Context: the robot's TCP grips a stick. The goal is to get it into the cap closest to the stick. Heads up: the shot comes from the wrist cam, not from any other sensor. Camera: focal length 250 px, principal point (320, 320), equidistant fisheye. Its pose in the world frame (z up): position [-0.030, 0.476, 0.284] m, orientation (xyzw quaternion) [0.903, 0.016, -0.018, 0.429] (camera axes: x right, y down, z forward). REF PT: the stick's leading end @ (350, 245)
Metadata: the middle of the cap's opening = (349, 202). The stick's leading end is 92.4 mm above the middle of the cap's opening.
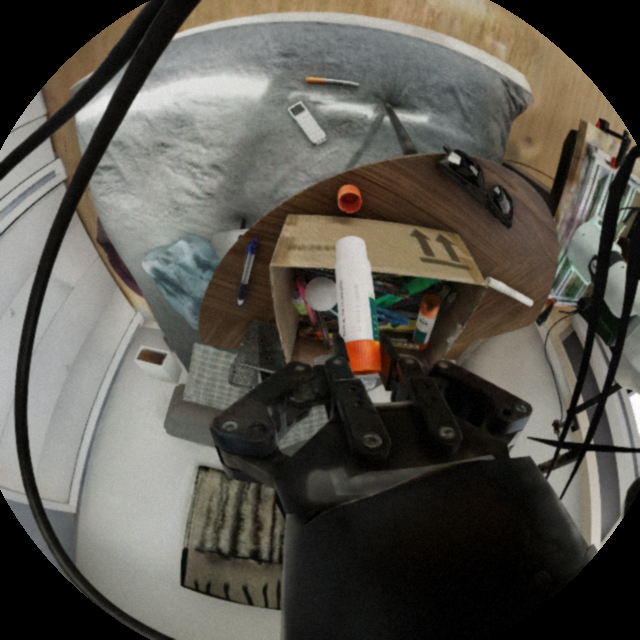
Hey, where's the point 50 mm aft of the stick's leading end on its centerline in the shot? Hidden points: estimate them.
(356, 303)
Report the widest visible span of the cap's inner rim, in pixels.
22 px
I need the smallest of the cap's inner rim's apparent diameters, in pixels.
19 px
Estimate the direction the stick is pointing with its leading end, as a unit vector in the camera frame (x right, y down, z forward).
[-0.03, -0.94, 0.34]
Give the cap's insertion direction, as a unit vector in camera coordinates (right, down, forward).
[0.05, -0.77, 0.63]
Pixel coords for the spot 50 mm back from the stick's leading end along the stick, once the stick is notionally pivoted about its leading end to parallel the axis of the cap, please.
(353, 288)
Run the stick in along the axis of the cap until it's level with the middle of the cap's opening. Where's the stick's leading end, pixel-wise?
(346, 199)
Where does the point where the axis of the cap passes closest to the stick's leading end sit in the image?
(355, 249)
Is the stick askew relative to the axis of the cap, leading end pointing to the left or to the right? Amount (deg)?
Left, 1 degree
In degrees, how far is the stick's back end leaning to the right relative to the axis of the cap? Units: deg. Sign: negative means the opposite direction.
1
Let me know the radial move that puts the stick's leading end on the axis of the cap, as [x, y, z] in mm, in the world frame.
[4.4, -3.4, 0.0]
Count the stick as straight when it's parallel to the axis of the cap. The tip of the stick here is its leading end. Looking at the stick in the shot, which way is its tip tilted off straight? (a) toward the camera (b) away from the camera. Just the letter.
a
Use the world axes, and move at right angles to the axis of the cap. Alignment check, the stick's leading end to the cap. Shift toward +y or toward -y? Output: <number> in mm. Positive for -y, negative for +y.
3.4
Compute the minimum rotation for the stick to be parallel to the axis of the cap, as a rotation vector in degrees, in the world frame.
[-19, -5, 0]
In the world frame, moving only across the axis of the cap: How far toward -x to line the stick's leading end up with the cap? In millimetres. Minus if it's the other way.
-4.4
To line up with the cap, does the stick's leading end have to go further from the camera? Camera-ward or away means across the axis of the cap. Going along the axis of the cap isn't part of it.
Yes
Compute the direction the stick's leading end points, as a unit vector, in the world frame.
[-0.08, 0.33, -0.94]
